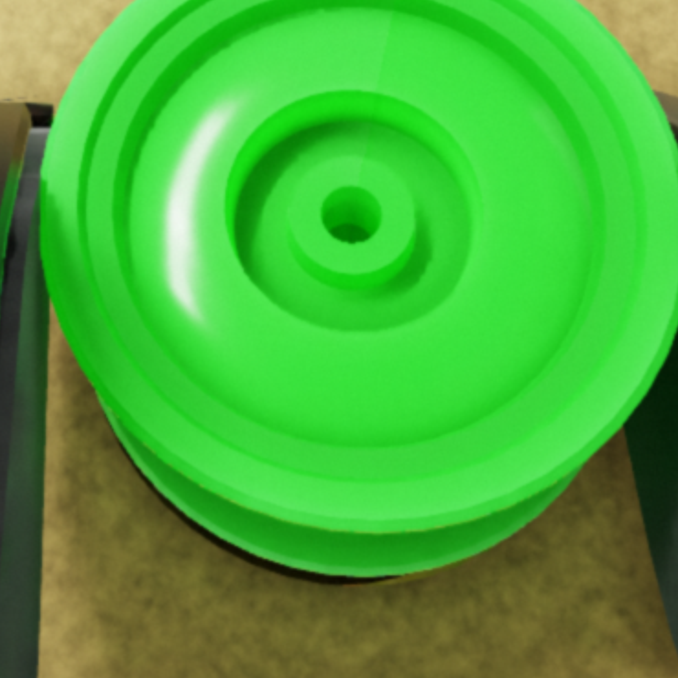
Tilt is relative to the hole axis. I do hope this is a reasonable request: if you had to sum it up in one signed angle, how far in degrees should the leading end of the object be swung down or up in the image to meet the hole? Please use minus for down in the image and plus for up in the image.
+6°
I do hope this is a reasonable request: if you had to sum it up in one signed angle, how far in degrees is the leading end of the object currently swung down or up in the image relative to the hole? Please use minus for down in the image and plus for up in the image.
-6°
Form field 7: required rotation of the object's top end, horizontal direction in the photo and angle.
Right, 4°
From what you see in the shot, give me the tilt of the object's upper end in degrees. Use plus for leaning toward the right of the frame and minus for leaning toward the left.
-4°
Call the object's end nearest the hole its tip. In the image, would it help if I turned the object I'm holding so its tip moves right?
No
